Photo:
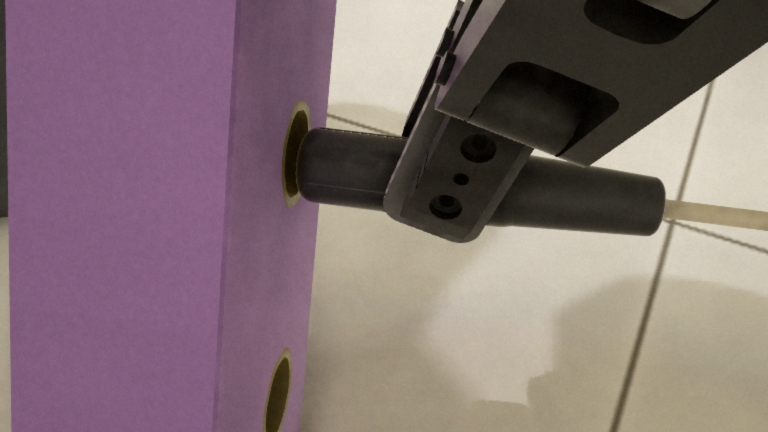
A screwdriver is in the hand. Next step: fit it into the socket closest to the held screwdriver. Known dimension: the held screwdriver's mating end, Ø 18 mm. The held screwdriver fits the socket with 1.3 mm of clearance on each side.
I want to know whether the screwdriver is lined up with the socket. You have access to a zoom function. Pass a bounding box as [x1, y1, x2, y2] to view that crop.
[270, 0, 610, 340]
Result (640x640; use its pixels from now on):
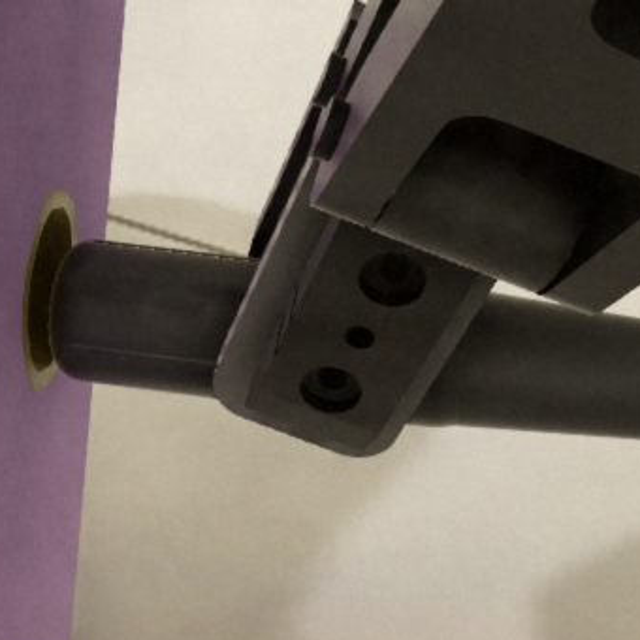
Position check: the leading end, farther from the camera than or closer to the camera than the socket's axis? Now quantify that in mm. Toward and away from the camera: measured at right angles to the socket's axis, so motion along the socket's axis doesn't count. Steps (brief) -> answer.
Leading end at (60, 306), socket at (51, 289)
Gap along the axis ≈ 0.8 mm
Pushed straight in, it lands at (54, 305)
Its miss has a component of 5.1 px farther from the camera
Scale that way ≈ 1.94 px/mm
Offset = 5.1 / 1.94 = 2.6 mm
Final answer: 2.6 mm farther
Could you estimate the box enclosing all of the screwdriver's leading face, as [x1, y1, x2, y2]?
[42, 242, 77, 370]
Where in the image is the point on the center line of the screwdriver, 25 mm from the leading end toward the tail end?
(256, 331)
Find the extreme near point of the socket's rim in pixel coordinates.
(29, 286)
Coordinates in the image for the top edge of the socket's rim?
(61, 205)
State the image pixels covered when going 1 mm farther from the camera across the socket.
2.0
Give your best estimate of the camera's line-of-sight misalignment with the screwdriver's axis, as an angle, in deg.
76
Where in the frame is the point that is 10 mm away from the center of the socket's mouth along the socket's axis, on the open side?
(130, 299)
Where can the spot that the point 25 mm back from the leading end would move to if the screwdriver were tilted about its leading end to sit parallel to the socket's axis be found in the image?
(257, 331)
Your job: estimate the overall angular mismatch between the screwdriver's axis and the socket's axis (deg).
1
